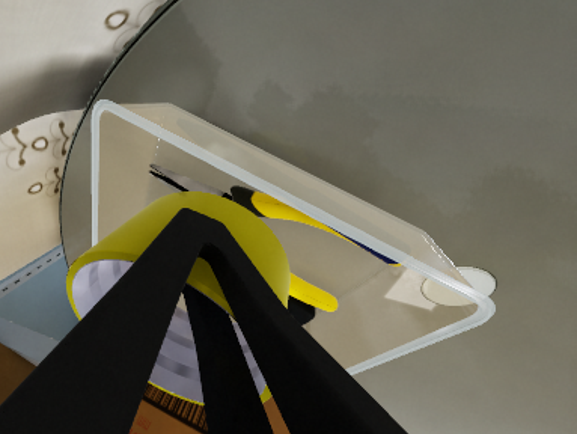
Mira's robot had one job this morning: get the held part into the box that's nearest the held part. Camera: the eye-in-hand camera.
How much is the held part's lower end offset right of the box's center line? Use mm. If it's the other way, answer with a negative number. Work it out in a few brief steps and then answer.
Leading end at (202, 271), box at (222, 279)
Gap along the axis ≈ 2.6 mm
Pushed straight in, it lands at (204, 268)
Its miss has a component of 21.7 px left
Scale that way ≈ 1.91 px/mm
Offset = 21.7 / 1.91 = 11.4 mm
Answer: -11.4
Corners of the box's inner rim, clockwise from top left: (93, 102), (499, 314), (304, 392), (93, 263)
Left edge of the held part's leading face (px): (133, 233)
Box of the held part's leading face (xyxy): [133, 191, 290, 326]
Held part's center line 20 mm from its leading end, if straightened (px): (185, 297)
